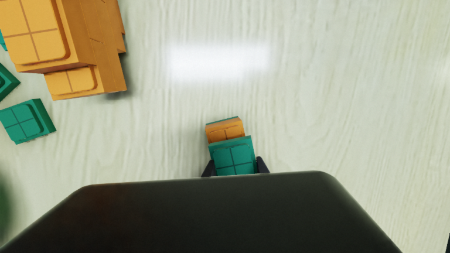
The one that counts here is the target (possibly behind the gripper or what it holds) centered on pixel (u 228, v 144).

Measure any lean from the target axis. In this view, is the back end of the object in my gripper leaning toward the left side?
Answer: Yes
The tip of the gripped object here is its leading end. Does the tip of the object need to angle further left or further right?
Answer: Further left
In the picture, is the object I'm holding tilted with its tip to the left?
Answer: No
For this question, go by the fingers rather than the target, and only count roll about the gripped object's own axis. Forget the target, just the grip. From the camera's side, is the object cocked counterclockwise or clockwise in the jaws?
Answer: counterclockwise
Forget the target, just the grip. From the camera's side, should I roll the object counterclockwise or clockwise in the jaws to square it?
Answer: clockwise
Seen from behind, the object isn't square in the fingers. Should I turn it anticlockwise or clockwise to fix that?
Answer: clockwise
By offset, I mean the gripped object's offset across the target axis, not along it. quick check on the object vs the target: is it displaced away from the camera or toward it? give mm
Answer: away from the camera, 8 mm
